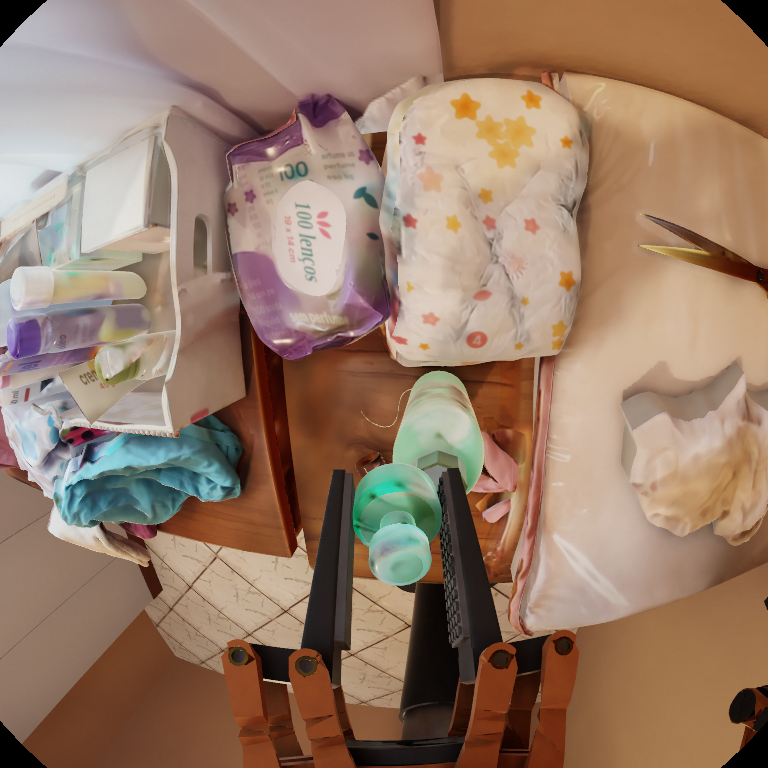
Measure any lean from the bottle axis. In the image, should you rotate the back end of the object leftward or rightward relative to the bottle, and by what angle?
Leftward, 8.9°

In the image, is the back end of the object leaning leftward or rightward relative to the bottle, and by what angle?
Rightward, 8.9°

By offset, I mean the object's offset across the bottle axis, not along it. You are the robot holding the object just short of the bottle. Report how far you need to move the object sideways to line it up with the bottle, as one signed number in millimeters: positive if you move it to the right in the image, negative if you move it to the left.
+18.0 mm

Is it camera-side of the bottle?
Yes.

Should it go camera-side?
No.

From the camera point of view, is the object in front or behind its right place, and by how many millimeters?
In front, 7.3 mm
